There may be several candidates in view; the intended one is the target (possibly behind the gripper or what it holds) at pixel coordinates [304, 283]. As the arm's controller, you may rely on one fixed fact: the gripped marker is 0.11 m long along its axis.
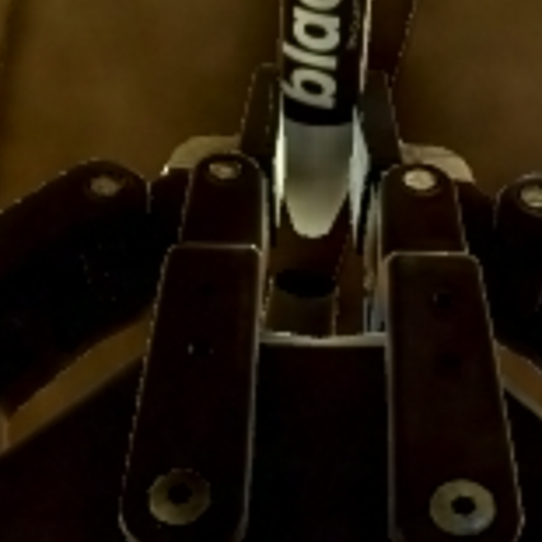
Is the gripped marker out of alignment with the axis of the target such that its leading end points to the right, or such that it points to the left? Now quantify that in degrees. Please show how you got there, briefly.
Leading end at (312, 226)
50 mm back along its center line: (325, 7)
If it were straight, that would be at (341, 2)
The difference has a component of 15.3 px to the left
At about 4.92 px/mm, that's 15.3 / 4.92 = 3.1 mm
Its rear end leans asin(3.1 / 50) = 4° that way, so its leading end points to the right
=> Right, 4 degrees
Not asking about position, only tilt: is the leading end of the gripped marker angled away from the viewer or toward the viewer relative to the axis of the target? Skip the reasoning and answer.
Away
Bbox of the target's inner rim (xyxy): [272, 270, 336, 298]
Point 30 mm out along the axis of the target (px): (321, 159)
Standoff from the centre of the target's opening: 14.4 mm
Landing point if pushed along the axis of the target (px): (304, 284)
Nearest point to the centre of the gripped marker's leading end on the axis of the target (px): (312, 226)
